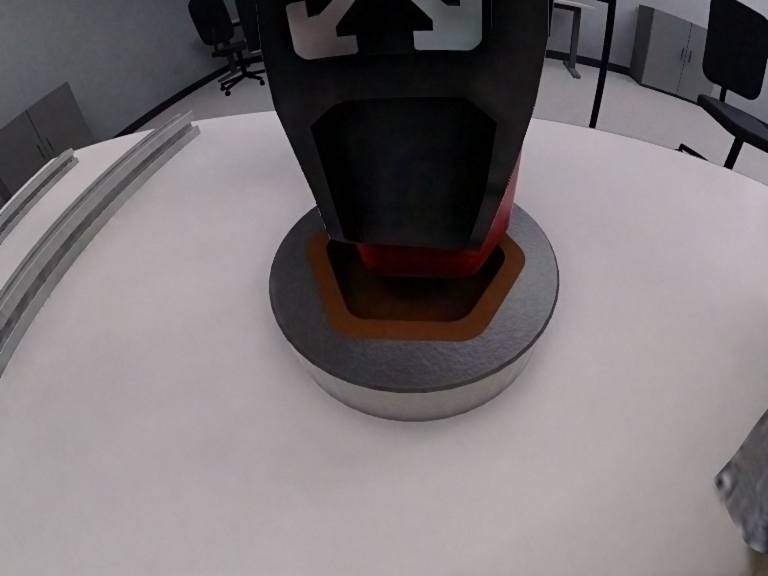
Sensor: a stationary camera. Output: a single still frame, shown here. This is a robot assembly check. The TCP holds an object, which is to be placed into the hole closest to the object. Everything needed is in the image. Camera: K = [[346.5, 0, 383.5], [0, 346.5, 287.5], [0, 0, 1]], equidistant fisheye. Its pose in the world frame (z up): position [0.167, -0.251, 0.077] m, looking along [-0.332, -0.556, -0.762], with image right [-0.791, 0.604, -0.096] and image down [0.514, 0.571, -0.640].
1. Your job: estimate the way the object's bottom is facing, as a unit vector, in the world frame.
[0.00, -0.01, -1.00]

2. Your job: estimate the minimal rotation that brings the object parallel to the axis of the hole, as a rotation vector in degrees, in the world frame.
[0, 0, 0]

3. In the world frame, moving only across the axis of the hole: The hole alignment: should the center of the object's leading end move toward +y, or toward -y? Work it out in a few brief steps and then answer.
Move to the right ≈ -3.2 mm, along [-0.76, 0.65, 0.00]
Move away from the viewer ≈ -9.1 mm, along [-0.65, -0.76, 0.00]
y: -3.2 × 0.65 + -9.1 × -0.76 = 4.8 mm
=> +y

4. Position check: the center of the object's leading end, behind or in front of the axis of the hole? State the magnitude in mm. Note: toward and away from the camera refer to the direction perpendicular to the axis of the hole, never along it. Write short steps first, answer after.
Bottom at (424, 222), hole at (412, 250)
Gap along the axis ≈ 1.2 mm
Pushed straight in, it lands at (424, 226)
Its miss has a component of 24.1 px away from the viewer
Scale that way ≈ 2.64 px/mm
Offset = 24.1 / 2.64 = 9.1 mm
=> Behind, 9.1 mm

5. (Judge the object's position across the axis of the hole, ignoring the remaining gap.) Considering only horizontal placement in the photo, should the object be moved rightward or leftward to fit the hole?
It should be moved leftward.

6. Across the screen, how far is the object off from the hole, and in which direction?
3.2 mm to the right

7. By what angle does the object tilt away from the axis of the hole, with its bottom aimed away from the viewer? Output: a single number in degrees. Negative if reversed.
0

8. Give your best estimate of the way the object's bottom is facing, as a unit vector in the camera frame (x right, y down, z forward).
[0.09, 0.63, 0.77]

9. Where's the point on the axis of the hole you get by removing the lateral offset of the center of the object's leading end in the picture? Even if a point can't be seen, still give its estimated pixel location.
(412, 247)
